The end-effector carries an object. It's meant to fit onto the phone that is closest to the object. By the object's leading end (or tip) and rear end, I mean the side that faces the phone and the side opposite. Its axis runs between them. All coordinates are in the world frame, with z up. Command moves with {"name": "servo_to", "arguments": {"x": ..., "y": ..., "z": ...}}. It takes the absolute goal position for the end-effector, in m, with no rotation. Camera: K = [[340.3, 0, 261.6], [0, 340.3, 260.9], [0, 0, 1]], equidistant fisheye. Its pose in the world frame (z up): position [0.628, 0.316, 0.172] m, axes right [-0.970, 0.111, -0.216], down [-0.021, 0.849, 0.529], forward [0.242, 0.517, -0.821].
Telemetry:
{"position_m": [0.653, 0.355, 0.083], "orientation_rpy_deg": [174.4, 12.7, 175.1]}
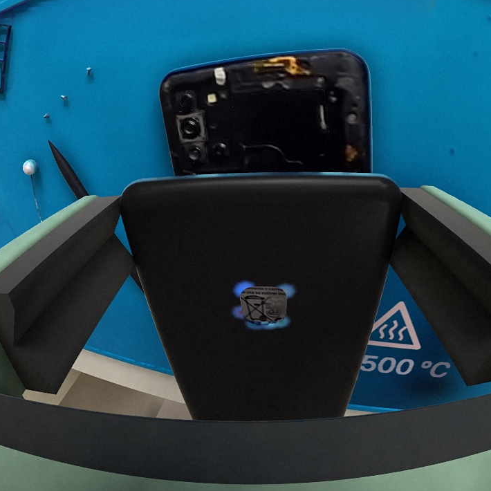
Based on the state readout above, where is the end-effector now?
[0.653, 0.355, 0.083]

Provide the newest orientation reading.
[174.4, 12.7, 175.1]

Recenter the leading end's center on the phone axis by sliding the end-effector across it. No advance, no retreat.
{"name": "servo_to", "arguments": {"x": 0.653, "y": 0.327, "z": 0.083}}
